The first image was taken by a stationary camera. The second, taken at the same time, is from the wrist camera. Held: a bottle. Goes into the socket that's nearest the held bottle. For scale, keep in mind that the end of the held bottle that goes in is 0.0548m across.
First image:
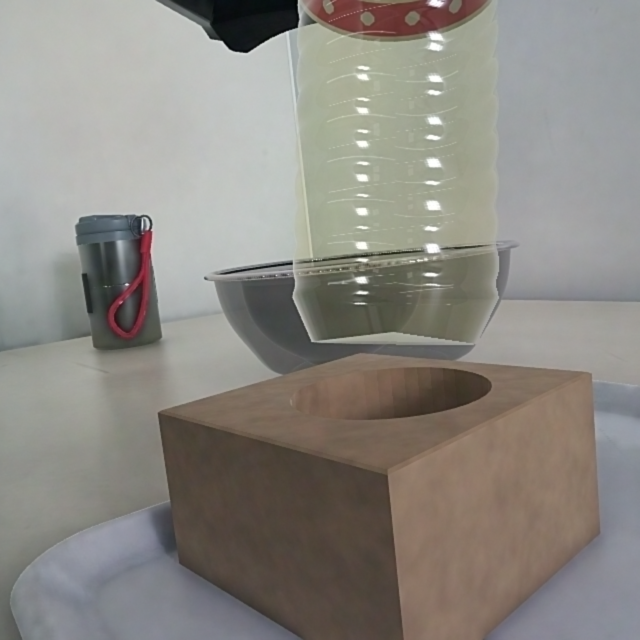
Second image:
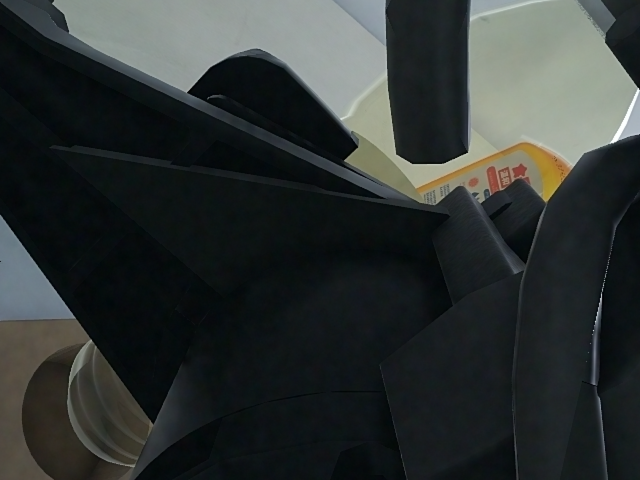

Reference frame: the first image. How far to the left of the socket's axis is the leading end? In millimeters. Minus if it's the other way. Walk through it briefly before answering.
Leading end at (393, 343), socket at (388, 389)
Gap along the axis ≈ 13.7 mm
Pushed straight in, it lands at (397, 392)
Its miss has a component of 8.5 px to the right
Scale that way ≈ 3.64 px/mm
Offset = 8.5 / 3.64 = 2.3 mm
So: -2.3

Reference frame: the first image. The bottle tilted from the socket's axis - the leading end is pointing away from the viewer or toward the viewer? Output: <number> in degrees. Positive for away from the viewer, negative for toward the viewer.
-11

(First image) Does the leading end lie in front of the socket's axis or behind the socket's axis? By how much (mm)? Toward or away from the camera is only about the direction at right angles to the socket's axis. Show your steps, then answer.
The first image: leading end at (393, 343), socket at (388, 389)
The second image: leading end at (122, 407), socket at (91, 412)
Let g be the gap along the axis, d the offset away from the first image's camera, and s the offset to the right in the first image
s ≈ 2.3 mm
In the first image it looks 12.4 mm out along the axis: 0.97 g + 0.24 d = 12.4
In the second image it looks 1.8 mm across the axis (down is positive): -0.82 d - 0.57 s = 1.8
Solving: g = 13.7 mm, d = -3.8 mm
So: 3.8 mm in front

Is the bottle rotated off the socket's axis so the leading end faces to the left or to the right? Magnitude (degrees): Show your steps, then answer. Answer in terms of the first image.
Leading end at (393, 343)
50 mm back along its center line: (395, 161)
If it were straight, that would be at (375, 154)
The difference has a component of 19.6 px to the right
At about 3.77 px/mm, that's 19.6 / 3.77 = 5.2 mm
Its rear end leans asin(5.2 / 50) = 6° that way, so its leading end points to the left
So: 6° left
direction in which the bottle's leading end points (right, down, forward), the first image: [-0.02, 1.00, -0.05]
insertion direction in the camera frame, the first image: [0.11, 0.99, 0.12]
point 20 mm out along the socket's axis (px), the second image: (123, 402)
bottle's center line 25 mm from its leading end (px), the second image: (158, 379)
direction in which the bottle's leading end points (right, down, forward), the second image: [-0.69, 0.54, 0.48]
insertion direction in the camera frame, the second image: [-0.79, 0.35, 0.51]
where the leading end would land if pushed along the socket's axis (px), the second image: (101, 414)
